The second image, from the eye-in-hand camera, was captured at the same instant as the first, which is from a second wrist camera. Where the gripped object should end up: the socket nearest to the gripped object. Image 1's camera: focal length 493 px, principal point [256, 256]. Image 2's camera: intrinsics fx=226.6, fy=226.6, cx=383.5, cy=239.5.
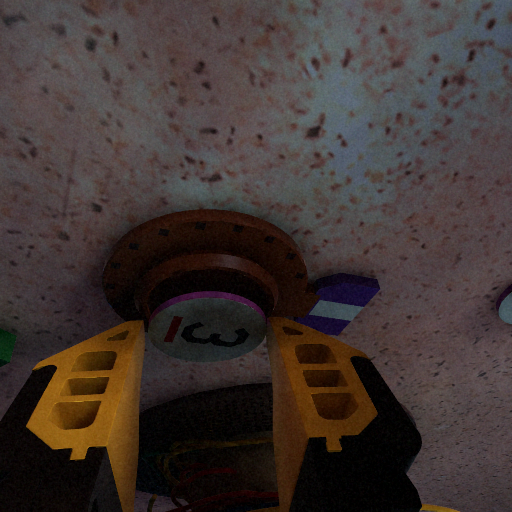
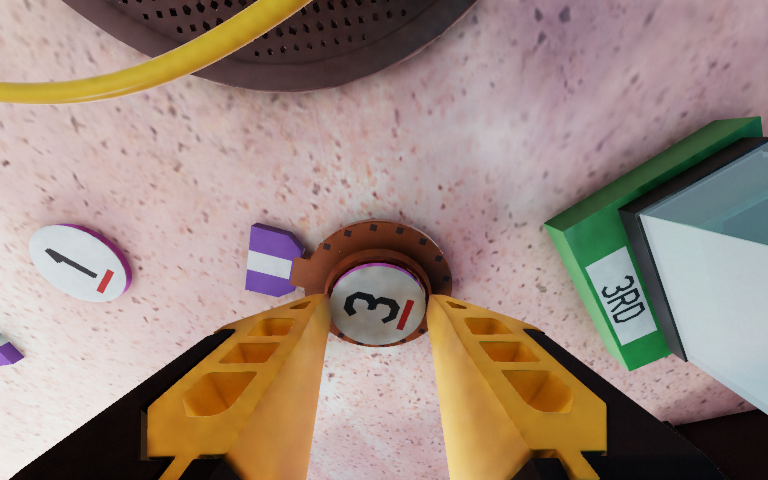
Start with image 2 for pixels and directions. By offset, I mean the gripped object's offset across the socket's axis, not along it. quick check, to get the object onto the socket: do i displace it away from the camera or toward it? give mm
away from the camera, 2.8 mm
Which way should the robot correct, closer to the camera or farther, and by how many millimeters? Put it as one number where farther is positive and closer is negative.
+2.8 mm
